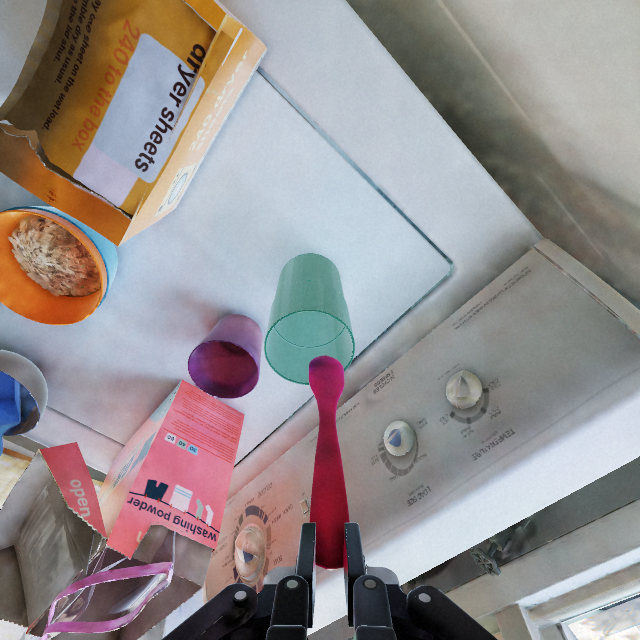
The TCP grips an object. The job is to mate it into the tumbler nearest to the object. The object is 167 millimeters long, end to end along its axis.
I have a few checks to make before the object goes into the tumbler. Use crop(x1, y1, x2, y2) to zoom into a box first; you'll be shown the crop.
crop(190, 240, 430, 480)
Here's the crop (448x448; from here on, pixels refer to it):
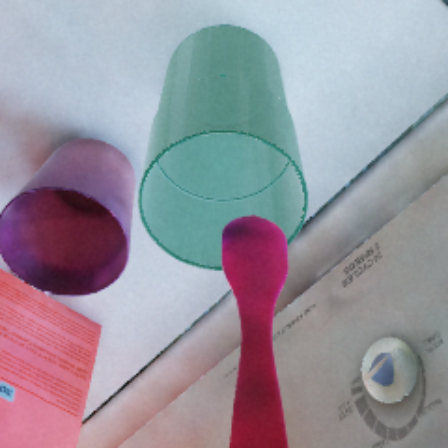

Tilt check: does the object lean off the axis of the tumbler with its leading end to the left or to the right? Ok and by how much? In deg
0.8° right

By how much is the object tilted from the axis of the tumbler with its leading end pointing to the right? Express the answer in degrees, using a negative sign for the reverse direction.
0.8

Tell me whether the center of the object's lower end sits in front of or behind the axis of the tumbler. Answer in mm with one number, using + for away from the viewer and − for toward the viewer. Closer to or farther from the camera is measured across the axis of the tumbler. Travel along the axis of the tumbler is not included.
0

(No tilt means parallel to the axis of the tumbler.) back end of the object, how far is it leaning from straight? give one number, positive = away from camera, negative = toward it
-1.9°

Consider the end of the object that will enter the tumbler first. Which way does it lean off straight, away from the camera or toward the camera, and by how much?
Away from the camera, 1.9°

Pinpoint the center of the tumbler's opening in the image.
[223, 204]

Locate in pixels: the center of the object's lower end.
[253, 217]

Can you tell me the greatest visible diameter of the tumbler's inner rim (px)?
162

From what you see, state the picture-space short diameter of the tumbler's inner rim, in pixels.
132

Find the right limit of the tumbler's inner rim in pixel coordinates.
[304, 202]

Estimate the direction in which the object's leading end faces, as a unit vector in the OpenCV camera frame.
[0.00, -0.48, 0.88]

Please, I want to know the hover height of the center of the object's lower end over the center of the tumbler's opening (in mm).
11

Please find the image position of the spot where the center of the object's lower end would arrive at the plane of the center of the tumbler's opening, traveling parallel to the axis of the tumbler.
[253, 203]

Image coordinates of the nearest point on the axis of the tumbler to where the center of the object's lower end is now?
[223, 218]

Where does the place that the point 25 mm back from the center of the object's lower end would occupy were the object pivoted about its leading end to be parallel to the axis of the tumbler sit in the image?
[255, 253]
